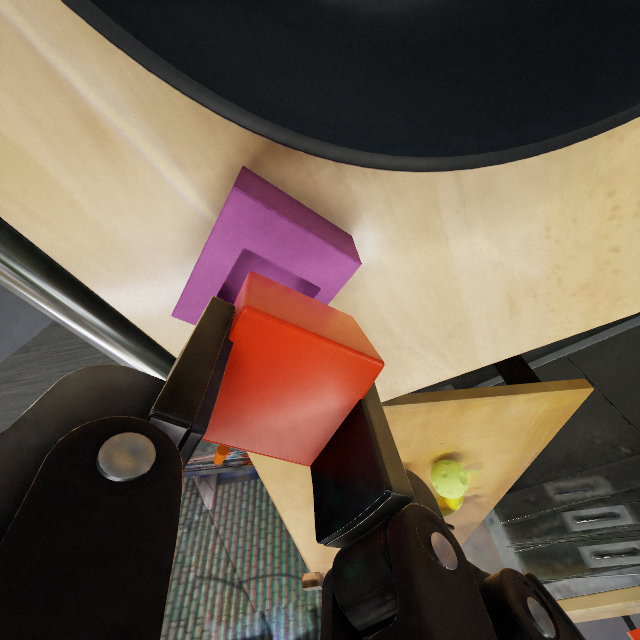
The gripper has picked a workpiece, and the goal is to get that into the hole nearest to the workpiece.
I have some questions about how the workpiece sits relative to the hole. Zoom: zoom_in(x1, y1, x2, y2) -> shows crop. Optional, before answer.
zoom_in(50, 130, 430, 510)
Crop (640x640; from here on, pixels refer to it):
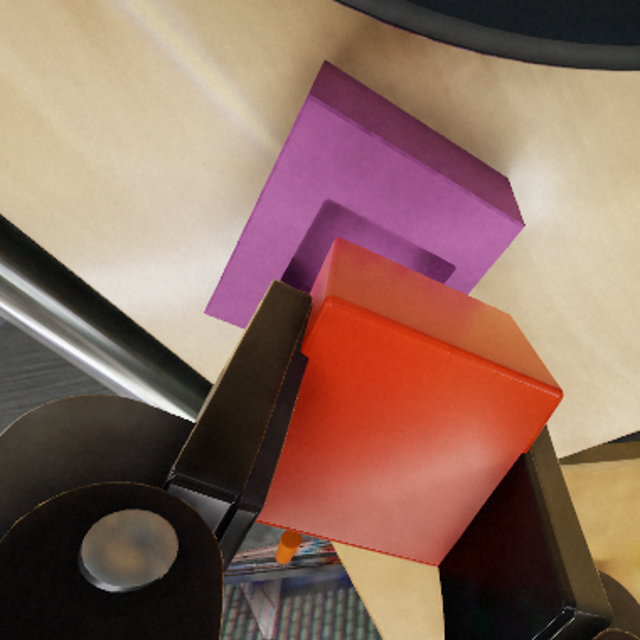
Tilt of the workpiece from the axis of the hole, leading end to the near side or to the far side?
Far side
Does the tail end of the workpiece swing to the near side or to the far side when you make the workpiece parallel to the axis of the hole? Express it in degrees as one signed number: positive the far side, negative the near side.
17
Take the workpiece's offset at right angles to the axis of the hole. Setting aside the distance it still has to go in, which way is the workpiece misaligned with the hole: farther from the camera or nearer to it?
Nearer
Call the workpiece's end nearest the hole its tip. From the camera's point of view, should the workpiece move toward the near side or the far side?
Toward the far side.
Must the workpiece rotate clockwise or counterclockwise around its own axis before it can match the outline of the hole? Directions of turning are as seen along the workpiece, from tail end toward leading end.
Clockwise
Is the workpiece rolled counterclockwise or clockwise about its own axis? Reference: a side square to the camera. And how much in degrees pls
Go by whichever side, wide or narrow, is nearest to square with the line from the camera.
31° clockwise
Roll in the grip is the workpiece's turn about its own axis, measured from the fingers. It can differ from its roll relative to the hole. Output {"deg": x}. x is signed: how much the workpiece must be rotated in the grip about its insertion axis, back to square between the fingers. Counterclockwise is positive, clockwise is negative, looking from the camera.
{"deg": -5}
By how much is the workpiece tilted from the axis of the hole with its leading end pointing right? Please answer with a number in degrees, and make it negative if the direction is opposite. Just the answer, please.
-3
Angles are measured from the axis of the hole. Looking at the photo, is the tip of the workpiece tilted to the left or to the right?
To the left.
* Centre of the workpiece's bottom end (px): (387, 357)
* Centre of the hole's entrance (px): (360, 286)
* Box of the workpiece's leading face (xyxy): [259, 233, 512, 457]
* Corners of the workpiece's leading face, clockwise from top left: (336, 233), (512, 314), (427, 457), (259, 402)
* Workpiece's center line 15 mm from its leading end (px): (392, 404)
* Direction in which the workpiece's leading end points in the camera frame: [-0.17, -0.40, 0.90]
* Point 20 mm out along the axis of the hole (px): (354, 342)
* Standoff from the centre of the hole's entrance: 36 mm
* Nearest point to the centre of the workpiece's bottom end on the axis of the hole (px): (347, 401)
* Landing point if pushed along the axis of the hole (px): (391, 247)
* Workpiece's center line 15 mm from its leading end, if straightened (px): (384, 426)
